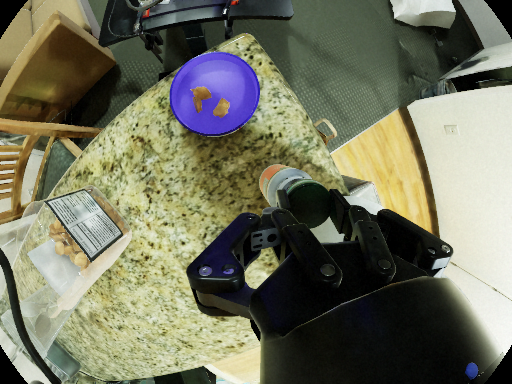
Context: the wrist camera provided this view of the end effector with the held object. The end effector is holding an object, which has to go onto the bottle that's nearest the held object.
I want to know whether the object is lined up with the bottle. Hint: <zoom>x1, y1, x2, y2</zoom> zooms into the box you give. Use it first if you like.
<zoom>250, 150, 350, 250</zoom>
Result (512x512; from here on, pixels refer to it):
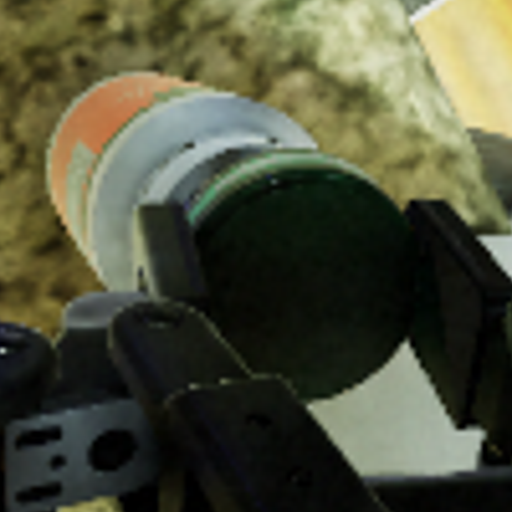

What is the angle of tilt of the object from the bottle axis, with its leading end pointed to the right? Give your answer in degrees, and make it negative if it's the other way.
8

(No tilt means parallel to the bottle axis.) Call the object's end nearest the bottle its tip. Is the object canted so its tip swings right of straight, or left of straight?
Right

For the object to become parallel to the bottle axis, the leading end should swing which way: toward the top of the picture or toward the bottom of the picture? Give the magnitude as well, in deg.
7° down

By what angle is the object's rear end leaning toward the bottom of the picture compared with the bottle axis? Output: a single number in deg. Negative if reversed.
7

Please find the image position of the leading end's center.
(287, 263)

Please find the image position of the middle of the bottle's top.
(253, 249)

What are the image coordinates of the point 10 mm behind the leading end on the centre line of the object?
(299, 286)

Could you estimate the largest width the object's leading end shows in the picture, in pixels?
238

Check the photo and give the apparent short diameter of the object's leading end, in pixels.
217

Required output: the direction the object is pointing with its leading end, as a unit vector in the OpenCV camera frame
[0.04, -0.31, 0.95]

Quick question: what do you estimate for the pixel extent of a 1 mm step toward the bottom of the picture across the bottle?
5.5

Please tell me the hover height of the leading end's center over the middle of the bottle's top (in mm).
13.6

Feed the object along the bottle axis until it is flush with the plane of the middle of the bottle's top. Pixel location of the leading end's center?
(262, 245)
